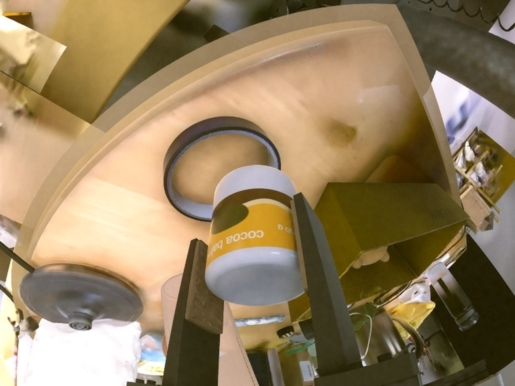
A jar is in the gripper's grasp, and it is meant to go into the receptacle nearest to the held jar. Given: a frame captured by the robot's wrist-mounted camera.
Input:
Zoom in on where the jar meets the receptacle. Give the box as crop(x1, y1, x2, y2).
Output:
crop(140, 80, 400, 340)
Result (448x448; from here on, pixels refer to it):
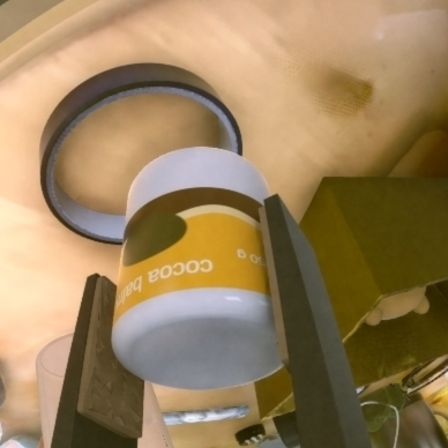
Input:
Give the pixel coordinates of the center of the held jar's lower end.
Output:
[199, 202]
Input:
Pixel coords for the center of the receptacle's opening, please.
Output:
[145, 174]
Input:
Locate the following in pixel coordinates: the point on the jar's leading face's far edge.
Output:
[213, 247]
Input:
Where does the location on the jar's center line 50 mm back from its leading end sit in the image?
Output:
[206, 326]
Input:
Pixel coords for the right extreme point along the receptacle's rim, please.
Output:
[231, 140]
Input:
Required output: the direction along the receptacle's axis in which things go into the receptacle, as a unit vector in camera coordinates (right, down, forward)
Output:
[-0.31, -0.66, 0.69]
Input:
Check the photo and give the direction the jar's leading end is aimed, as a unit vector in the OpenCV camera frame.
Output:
[-0.04, -0.68, 0.73]
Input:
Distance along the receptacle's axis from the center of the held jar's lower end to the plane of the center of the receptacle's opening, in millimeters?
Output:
21 mm
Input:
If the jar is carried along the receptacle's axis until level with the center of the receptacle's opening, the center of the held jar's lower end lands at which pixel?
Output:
[182, 165]
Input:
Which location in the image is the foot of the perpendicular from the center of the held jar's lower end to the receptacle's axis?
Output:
[158, 213]
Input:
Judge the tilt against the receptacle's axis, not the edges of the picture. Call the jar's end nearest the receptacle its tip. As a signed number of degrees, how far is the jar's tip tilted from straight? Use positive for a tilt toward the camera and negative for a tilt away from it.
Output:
-4°
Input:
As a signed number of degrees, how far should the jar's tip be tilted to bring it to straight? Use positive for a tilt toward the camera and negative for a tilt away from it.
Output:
+4°
